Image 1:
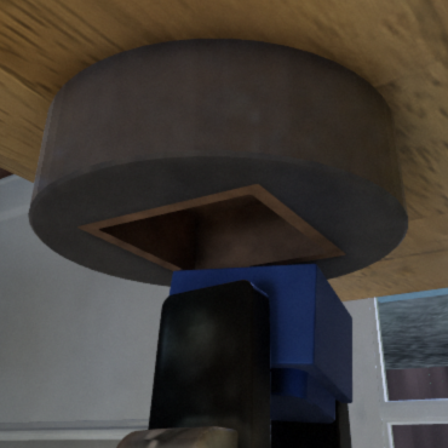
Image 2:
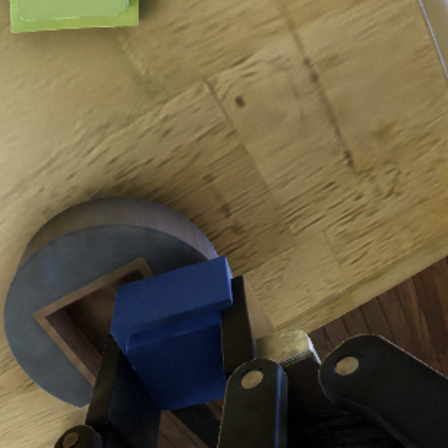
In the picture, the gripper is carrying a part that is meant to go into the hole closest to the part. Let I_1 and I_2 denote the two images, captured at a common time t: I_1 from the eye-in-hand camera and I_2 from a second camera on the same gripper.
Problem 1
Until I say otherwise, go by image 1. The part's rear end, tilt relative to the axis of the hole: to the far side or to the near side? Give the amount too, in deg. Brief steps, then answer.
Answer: Leading end at (266, 294)
10 mm back along its center line: (262, 339)
If it were straight, that would be at (267, 340)
The difference has a component of 0.8 px to the near side
At about 0.92 px/mm, that's 0.8 / 0.92 = 0.9 mm
Its rear end leans asin(0.9 / 10) = 5° that way, so its leading end points to the far side
Final answer: 5° to the near side

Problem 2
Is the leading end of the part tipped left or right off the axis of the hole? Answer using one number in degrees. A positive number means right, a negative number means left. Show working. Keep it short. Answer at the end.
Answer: Leading end at (266, 294)
10 mm back along its center line: (262, 339)
If it were straight, that would be at (267, 340)
The difference has a component of 4.4 px left
At about 4.64 px/mm, that's 4.4 / 4.64 = 0.9 mm
Its rear end leans asin(0.9 / 10) = 5° that way, so its leading end points right
Final answer: 5

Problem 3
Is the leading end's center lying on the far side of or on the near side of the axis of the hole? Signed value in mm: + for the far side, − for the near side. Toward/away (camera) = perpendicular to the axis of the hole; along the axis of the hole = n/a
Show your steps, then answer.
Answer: Image 1: leading end at (266, 294), hole at (217, 241)
Image 2: leading end at (188, 312), hole at (119, 332)
Let g be the gap along the axis, d the offset away from image 1's camera, and s the offset to the right in image 1
s ≈ 10.2 mm
In image 1 it looks 11.6 mm out along the axis: 0.94 g + 0.34 d - 0.02 s = 11.6
In image 2 it looks 20.0 mm across the axis (right is positive): 1.0 d - 0.06 s = 20.0
Solving: g = 5.1 mm, d = 20.6 mm
Final answer: 20.6

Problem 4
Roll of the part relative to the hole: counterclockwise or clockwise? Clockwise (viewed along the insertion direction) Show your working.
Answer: Across its leading end, its midline runs from (202, 296) to (336, 292)
Matched to the hole, that would run from (207, 299) to (333, 288)
So it's rolled about 8° clockwise
Final answer: Clockwise

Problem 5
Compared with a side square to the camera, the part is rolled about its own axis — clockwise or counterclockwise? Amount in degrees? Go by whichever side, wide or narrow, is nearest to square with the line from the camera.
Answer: 21° counterclockwise
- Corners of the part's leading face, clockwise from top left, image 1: (172, 270), (316, 262), (352, 317), (228, 318)
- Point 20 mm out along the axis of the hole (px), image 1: (215, 345)
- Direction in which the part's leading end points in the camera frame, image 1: [0.12, -0.83, 0.54]
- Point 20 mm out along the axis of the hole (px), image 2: (118, 375)
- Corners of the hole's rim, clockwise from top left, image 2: (44, 316), (138, 268), (191, 346), (103, 387)
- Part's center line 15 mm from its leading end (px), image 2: (189, 348)
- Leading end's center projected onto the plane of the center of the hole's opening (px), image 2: (186, 303)
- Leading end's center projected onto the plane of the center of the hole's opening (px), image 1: (265, 273)

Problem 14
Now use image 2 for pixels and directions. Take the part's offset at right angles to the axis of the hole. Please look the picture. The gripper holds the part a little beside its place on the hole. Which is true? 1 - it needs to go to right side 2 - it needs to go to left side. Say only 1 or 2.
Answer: 2

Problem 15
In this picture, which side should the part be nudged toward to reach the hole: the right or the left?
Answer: It should be nudged toward the left.
